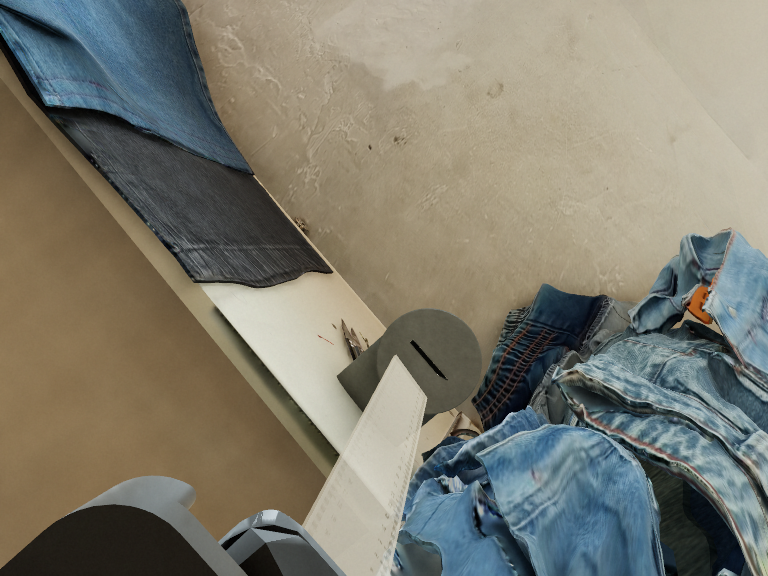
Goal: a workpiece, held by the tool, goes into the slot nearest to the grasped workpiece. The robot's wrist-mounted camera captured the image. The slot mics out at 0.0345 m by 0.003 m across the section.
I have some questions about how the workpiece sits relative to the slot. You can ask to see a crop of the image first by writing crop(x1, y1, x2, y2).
crop(370, 300, 500, 430)
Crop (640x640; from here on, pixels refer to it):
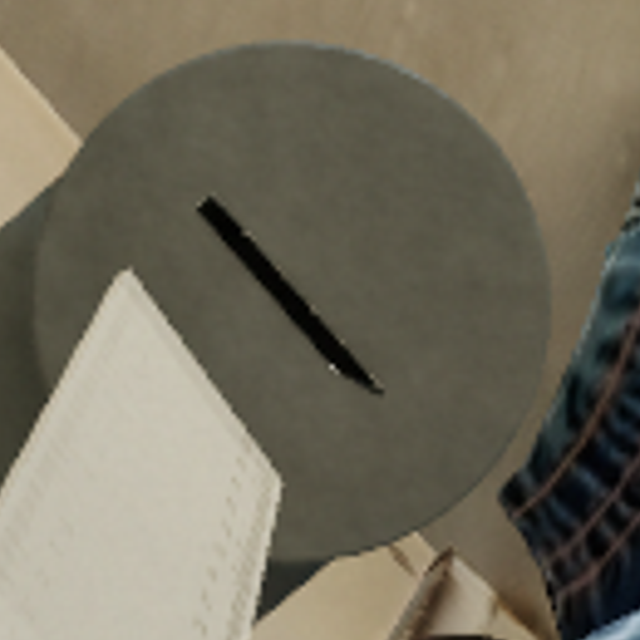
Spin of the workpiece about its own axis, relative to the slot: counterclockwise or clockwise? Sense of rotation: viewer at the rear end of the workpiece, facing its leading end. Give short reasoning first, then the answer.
Across its leading end, its midline runs from (122, 272) to (276, 485)
Matched to the slot, that would run from (112, 280) to (285, 478)
So it's rolled about 5° clockwise
Answer: clockwise
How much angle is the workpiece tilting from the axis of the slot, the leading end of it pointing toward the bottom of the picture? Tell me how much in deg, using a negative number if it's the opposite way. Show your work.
Leading end at (199, 379)
50 mm back along its center line: (166, 473)
If it were straight, that would be at (198, 399)
The difference has a component of 74.4 px toward the bottom of the picture
At about 8.91 px/mm, that's 74.4 / 8.91 = 8.4 mm
Its rear end leans asin(8.4 / 50) = 10° that way, so its leading end points toward the top of the picture
Answer: -10
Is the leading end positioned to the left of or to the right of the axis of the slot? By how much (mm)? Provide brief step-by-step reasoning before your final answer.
Leading end at (199, 379), slot at (289, 300)
Gap along the axis ≈ 15.5 mm
Pushed straight in, it lands at (199, 373)
Its miss has a component of 90.7 px left
Scale that way ≈ 7.58 px/mm
Offset = 90.7 / 7.58 = 12.0 mm
Answer: left, 12.0 mm
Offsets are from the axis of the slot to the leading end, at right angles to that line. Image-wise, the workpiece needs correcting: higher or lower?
Higher
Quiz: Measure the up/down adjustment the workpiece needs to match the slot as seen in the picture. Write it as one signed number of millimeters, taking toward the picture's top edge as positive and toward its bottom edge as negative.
+9.7 mm
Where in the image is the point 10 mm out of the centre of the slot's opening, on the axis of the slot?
(291, 302)
